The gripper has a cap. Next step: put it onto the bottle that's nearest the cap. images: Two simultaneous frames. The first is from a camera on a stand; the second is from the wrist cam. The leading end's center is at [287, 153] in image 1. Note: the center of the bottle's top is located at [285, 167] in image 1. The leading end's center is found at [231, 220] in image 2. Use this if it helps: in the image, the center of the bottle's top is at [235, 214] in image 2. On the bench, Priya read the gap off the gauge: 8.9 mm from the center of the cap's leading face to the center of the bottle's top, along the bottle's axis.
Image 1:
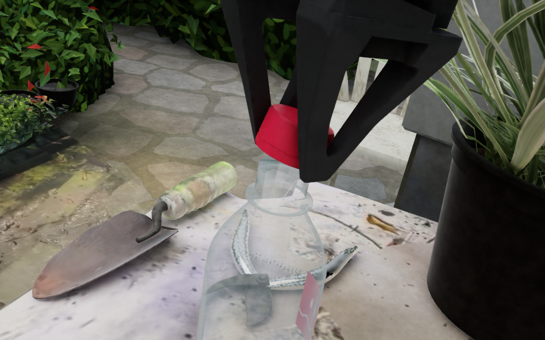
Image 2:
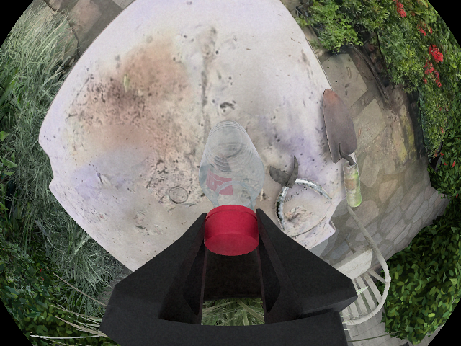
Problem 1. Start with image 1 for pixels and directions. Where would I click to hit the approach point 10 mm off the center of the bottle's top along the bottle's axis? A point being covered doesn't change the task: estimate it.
[288, 147]
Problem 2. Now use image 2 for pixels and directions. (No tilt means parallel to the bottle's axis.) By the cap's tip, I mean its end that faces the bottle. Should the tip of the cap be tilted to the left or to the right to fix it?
The tip should be tilted to the left.
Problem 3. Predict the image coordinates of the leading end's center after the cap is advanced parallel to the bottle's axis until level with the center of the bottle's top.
[230, 211]
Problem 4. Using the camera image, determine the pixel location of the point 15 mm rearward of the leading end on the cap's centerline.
[231, 241]
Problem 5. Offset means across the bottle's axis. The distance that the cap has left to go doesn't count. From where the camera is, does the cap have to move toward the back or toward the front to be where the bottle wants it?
back
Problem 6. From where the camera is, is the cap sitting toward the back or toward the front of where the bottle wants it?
front
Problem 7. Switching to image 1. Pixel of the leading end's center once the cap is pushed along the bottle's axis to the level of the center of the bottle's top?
[284, 170]
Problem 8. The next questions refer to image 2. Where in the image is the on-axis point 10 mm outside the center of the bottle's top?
[236, 224]
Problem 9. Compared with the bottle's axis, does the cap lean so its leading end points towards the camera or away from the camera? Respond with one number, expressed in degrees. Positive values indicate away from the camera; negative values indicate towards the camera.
-15
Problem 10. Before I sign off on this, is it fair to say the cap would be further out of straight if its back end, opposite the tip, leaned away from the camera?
Yes
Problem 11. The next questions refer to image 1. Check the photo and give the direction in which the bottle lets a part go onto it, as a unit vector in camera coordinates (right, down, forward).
[-0.16, 0.88, 0.44]
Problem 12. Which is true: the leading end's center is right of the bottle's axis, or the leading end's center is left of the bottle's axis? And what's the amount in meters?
Left, 0.0002 m
